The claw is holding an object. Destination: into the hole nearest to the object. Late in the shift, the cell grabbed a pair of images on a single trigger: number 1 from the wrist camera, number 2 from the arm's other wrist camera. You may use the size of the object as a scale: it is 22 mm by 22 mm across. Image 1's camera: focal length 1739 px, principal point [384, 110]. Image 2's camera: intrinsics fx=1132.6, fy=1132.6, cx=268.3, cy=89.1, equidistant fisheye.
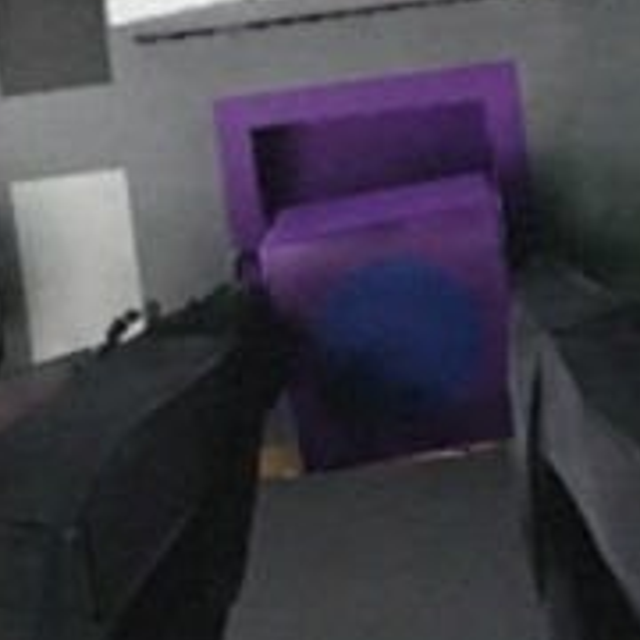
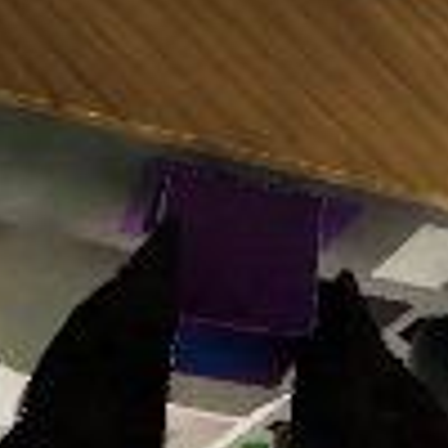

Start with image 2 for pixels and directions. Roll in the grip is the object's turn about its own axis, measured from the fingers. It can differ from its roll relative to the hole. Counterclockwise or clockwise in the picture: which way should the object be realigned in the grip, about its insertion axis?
clockwise

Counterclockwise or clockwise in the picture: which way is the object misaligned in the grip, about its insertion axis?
counterclockwise

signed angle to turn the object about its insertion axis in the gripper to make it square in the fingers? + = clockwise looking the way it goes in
+11°

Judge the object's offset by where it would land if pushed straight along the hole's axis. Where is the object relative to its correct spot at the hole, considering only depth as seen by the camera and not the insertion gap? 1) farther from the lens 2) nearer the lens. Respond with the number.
2

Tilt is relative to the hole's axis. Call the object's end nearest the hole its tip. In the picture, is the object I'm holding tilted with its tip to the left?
Yes

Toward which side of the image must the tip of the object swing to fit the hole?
Right

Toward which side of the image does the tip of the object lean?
Left

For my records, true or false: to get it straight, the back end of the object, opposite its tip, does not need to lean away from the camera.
False

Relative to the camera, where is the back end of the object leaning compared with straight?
Toward the camera

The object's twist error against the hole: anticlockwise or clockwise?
The twist error is anticlockwise.
